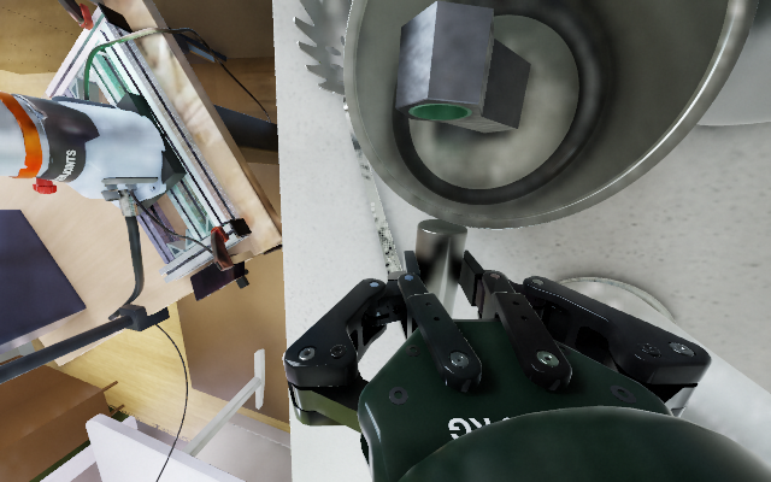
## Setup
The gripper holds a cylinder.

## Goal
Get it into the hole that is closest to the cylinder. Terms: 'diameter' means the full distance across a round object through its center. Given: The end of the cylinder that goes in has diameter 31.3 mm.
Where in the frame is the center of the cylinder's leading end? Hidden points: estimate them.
[442, 225]
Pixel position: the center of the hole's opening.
[439, 113]
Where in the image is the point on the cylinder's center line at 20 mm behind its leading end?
[438, 254]
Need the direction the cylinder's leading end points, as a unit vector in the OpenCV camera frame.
[0.04, -0.93, -0.37]
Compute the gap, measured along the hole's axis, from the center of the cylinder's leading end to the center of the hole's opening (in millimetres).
69.9
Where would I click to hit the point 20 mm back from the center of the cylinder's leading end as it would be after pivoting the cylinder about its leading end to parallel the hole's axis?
[438, 255]
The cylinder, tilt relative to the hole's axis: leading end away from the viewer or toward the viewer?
Toward
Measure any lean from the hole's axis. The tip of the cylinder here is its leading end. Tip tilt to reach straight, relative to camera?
7° away from the camera.
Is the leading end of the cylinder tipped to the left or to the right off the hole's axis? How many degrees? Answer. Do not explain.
0°
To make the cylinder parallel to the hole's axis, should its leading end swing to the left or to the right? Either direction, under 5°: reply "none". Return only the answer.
none
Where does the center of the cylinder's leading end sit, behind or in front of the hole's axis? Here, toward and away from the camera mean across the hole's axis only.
In front
